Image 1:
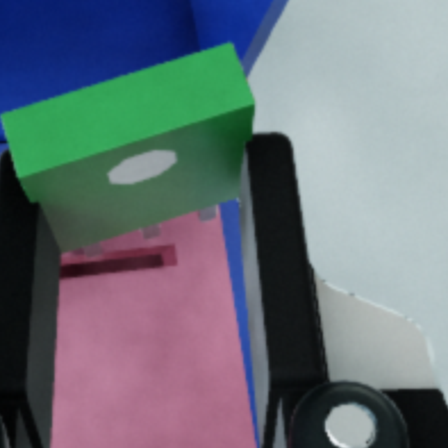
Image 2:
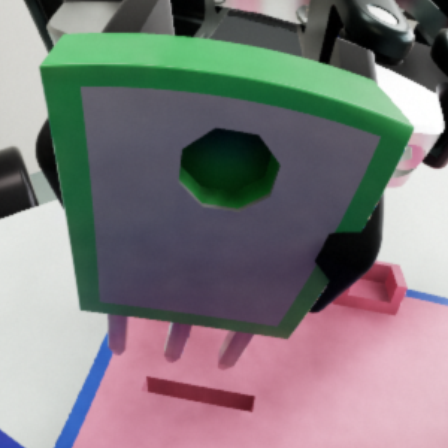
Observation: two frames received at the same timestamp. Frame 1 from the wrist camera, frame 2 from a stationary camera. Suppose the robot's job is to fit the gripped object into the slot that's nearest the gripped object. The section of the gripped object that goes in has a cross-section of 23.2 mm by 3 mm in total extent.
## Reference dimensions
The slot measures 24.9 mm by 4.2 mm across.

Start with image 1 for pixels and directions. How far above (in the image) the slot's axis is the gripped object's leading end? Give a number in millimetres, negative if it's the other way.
3.0
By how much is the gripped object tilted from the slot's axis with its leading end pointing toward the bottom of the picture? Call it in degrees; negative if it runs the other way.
8
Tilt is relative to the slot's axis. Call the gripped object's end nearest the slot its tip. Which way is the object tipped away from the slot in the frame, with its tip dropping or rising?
dropping
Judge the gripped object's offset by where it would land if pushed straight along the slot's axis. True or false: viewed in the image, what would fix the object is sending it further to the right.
False
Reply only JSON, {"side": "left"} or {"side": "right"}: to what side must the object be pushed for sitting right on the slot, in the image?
{"side": "left"}
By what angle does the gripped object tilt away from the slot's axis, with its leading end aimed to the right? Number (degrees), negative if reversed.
13
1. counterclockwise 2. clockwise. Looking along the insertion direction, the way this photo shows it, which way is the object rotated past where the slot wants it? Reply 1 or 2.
1
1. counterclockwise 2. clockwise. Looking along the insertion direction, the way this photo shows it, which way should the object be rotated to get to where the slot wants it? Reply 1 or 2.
2
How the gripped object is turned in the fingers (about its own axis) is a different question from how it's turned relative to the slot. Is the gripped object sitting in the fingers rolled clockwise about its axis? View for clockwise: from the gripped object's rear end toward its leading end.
no
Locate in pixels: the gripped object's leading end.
(151,236)
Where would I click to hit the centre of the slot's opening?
(111,262)
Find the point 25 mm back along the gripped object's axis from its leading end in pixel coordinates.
(141,188)
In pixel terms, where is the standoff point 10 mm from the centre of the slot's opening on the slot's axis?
(119,255)
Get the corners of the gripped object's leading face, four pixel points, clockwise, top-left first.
(89,250), (208,212), (212,222), (92,260)
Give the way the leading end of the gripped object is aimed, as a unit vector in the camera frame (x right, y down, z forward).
[0.08, 0.35, 0.93]
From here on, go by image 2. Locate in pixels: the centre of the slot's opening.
(198,393)
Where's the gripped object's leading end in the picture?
(170,359)
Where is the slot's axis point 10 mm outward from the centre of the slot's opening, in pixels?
(200,365)
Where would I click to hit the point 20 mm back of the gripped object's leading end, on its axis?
(188,298)
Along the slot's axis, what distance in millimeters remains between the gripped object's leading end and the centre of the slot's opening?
13.1 mm
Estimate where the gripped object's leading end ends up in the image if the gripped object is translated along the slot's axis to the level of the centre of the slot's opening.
(171,397)
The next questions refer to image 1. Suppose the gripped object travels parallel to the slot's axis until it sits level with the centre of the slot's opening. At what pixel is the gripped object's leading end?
(138,246)
